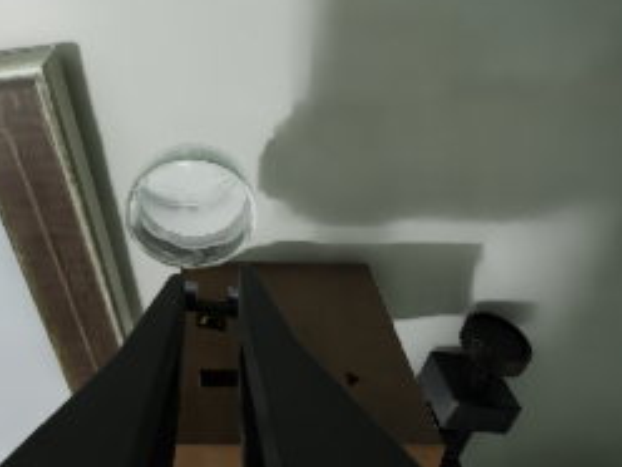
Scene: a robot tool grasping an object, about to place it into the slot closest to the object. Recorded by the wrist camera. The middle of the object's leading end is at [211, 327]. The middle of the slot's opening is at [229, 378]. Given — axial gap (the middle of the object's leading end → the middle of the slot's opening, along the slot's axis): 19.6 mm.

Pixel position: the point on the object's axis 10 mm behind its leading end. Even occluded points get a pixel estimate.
[211, 295]
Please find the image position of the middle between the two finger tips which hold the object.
[211, 290]
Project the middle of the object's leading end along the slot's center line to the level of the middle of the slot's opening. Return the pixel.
[210, 384]
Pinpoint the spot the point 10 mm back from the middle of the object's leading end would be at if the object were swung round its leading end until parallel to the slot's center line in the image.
[212, 295]
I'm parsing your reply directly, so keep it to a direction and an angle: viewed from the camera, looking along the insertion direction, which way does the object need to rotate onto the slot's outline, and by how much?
counterclockwise 10°
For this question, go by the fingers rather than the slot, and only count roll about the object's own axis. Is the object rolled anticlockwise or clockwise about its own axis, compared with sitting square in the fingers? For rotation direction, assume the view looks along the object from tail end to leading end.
clockwise
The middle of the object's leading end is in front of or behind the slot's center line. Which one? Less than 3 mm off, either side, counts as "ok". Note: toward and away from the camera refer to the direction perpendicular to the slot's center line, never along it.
ok
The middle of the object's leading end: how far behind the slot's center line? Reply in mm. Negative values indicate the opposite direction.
-2
